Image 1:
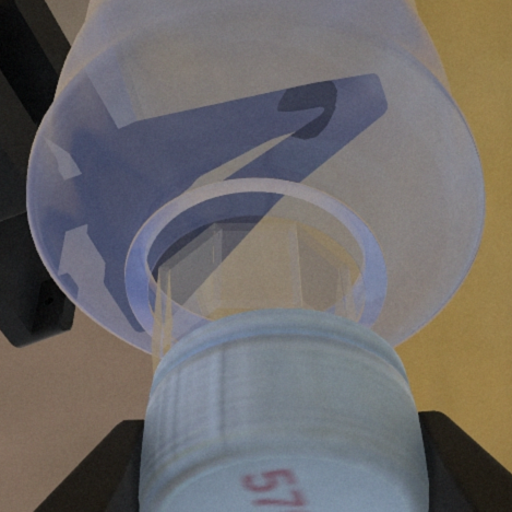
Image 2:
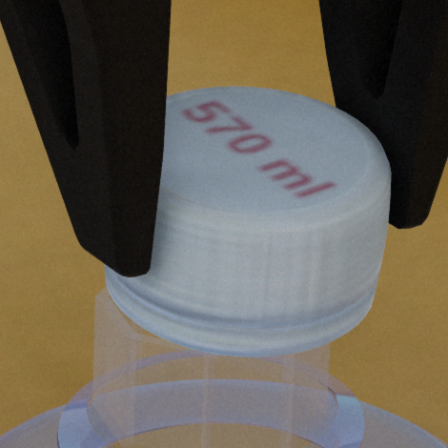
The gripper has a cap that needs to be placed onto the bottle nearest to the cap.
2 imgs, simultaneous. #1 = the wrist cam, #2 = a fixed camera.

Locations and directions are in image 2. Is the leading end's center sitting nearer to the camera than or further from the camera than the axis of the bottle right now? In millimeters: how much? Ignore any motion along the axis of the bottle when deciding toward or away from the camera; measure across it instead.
0.5 mm further
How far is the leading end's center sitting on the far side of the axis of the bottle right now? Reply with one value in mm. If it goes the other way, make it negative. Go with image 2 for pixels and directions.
0.5
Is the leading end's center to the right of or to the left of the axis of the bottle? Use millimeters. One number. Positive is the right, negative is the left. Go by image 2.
3.0
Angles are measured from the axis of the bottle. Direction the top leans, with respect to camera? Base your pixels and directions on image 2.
Toward the camera.
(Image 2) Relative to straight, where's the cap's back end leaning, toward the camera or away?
It's leaning toward the camera.
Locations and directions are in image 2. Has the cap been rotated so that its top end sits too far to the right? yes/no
yes
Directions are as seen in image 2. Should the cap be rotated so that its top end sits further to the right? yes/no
no
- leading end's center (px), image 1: (279, 390)
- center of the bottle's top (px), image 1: (255, 375)
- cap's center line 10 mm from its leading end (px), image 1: (282, 459)
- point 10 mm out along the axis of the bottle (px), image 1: (256, 438)
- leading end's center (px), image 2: (239, 284)
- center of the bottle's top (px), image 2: (213, 300)
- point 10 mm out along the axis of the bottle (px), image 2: (216, 224)
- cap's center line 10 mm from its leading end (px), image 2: (245, 212)
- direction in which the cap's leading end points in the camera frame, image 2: [-0.06, 0.85, 0.52]
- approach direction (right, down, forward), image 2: [-0.02, 0.89, 0.45]
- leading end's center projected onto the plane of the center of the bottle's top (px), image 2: (239, 299)
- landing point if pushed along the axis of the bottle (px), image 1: (278, 378)
